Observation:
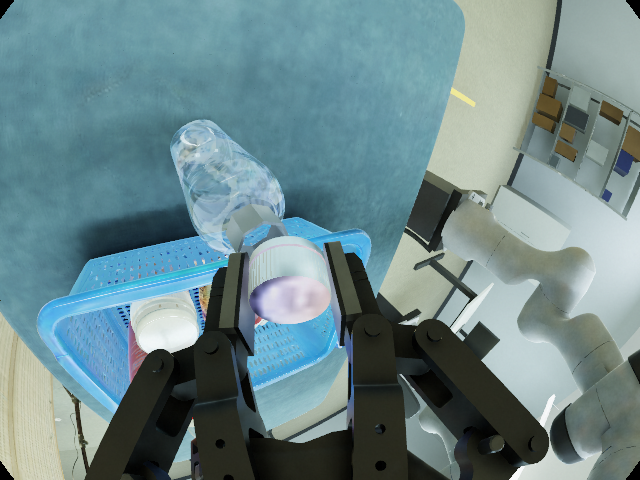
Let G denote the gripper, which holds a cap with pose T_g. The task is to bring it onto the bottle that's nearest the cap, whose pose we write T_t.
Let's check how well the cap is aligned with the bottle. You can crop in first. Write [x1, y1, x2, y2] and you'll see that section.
[180, 180, 330, 330]
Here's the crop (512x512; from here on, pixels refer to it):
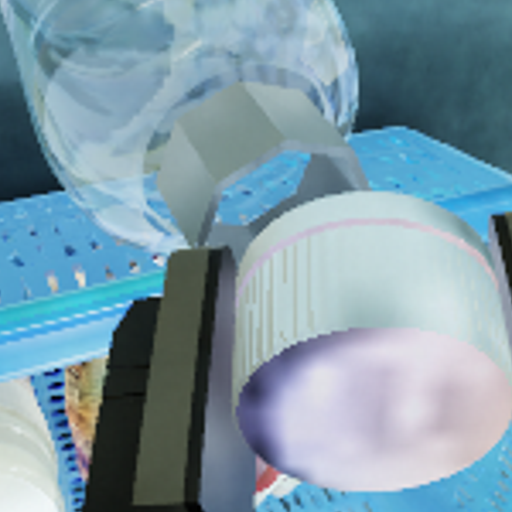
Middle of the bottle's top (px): (287, 224)
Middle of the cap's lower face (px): (366, 290)
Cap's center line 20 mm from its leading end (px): (376, 421)
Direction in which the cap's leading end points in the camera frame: [-0.13, -0.65, 0.75]
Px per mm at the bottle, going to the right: 7.4
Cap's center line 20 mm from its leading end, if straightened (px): (452, 399)
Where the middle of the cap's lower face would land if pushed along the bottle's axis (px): (312, 218)
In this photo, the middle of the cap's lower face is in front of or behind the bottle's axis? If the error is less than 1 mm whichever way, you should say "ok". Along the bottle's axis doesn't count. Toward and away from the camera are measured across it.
Behind
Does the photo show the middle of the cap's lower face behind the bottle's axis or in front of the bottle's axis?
Behind
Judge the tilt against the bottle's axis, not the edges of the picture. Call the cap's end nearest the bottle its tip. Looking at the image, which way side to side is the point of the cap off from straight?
Right
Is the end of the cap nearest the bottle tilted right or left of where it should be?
right
